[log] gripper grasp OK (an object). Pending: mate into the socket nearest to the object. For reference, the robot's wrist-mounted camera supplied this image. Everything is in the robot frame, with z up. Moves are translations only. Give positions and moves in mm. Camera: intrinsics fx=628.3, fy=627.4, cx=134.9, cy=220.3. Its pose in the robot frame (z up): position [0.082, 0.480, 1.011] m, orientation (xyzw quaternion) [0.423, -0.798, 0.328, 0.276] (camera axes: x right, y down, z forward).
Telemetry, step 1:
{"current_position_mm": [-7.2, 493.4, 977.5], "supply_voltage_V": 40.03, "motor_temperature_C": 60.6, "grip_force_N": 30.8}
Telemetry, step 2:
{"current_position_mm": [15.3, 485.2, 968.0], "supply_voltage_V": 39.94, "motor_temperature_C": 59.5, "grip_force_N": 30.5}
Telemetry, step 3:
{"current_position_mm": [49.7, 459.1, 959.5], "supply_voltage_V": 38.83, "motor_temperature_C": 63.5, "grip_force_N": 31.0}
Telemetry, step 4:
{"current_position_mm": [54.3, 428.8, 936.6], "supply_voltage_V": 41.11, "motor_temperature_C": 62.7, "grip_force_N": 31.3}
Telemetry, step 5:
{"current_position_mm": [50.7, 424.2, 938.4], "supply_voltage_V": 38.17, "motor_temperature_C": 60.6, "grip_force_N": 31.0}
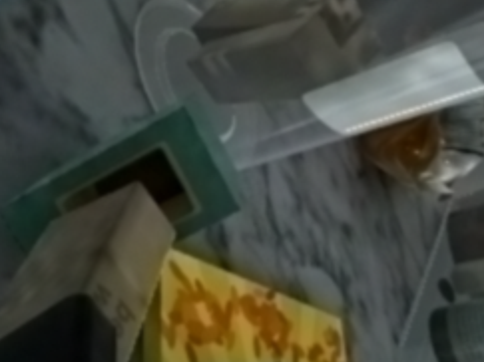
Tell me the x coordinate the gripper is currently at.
50.7
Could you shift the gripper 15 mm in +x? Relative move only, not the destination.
[15.0, 0.0, 0.0]
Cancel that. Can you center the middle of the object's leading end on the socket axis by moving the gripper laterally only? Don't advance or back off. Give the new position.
[51.1, 423.7, 939.6]
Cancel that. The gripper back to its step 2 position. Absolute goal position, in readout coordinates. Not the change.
[15.3, 485.2, 968.0]
